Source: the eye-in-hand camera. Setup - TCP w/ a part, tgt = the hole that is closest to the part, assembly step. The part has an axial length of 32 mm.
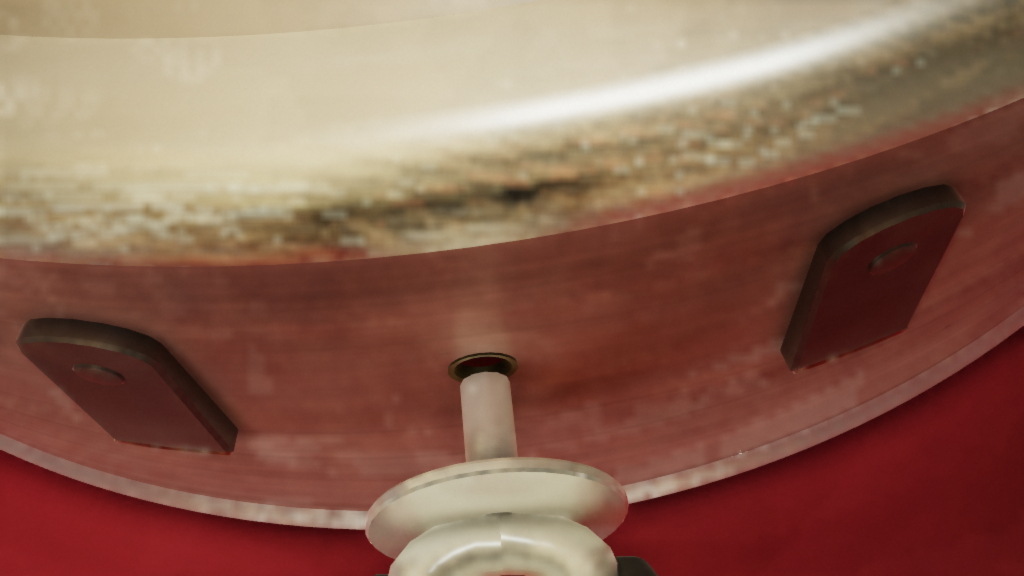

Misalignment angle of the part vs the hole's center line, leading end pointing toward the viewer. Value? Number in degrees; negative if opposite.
-6
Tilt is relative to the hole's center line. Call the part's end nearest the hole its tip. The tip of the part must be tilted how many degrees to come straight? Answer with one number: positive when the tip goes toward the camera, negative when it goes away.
+6°
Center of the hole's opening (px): (483, 370)
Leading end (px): (484, 384)
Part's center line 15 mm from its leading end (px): (496, 510)
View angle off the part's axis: 61 degrees
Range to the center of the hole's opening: 12.0 cm
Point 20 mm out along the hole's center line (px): (499, 546)
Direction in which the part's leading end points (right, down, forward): [-0.10, -0.83, 0.55]
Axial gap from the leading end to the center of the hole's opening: 1.6 mm
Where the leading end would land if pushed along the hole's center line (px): (483, 370)
